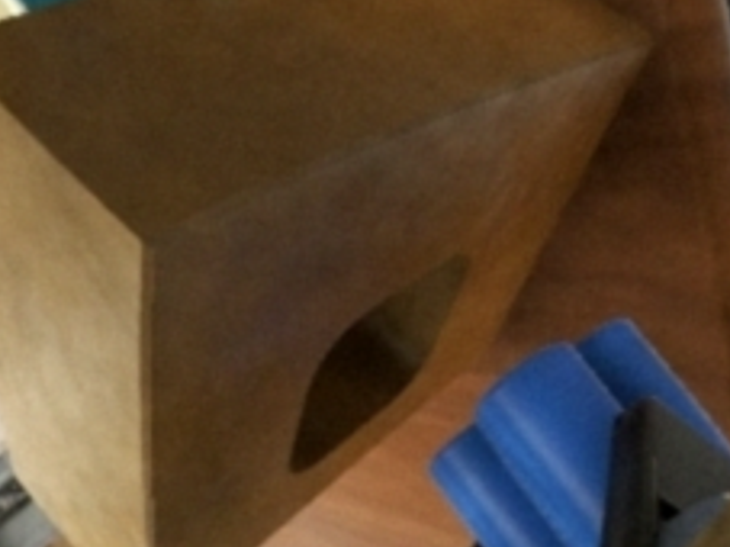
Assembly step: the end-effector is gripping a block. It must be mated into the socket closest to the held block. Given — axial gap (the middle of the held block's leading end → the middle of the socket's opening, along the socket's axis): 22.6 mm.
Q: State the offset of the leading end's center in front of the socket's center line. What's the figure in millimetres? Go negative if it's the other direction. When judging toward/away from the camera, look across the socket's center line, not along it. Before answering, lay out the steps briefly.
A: Leading end at (528, 395), socket at (379, 365)
Gap along the axis ≈ 22.6 mm
Pushed straight in, it lands at (427, 312)
Its miss has a component of 2.7 px away from the viewer
Scale that way ≈ 1.67 px/mm
Offset = 2.7 / 1.67 = 1.6 mm
Answer: -1.6
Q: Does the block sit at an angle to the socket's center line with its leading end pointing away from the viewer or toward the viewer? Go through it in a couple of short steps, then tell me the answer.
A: If it were straight, the block would be seen about 83° from end-on
It's seen about 78° from end-on
Its back end leans 83 - 78 = 5° toward the viewer, so its leading end points away from the viewer
Answer: away
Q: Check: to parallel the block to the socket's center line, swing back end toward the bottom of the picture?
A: no
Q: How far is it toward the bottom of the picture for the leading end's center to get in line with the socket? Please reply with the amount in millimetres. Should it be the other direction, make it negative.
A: +12.2
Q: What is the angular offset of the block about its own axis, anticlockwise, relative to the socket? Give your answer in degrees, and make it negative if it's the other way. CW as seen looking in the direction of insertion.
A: -5
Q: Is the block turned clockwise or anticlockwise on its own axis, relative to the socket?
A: clockwise
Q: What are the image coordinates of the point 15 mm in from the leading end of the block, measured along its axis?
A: (583, 466)
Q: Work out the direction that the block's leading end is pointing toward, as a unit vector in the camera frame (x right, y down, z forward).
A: [-0.59, -0.78, 0.22]
